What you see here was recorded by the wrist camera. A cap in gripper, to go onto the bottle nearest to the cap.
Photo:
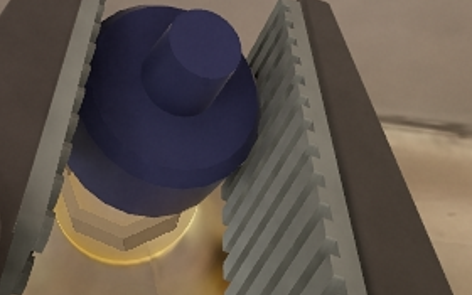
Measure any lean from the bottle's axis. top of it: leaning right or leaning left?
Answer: right
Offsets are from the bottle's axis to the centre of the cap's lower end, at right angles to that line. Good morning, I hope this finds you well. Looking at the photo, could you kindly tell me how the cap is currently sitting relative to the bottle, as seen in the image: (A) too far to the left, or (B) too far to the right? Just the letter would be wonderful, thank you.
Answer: B
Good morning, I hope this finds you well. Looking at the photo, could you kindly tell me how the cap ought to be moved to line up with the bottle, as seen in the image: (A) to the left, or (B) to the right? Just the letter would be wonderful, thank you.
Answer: A
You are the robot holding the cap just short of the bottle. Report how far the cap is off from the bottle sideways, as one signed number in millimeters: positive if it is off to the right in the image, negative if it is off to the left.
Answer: +3 mm
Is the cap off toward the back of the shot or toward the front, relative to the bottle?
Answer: Toward the back
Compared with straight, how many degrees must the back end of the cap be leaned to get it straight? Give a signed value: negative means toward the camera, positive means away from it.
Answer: -1.9°
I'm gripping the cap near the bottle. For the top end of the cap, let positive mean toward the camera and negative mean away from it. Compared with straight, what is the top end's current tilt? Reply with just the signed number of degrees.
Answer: -1.9
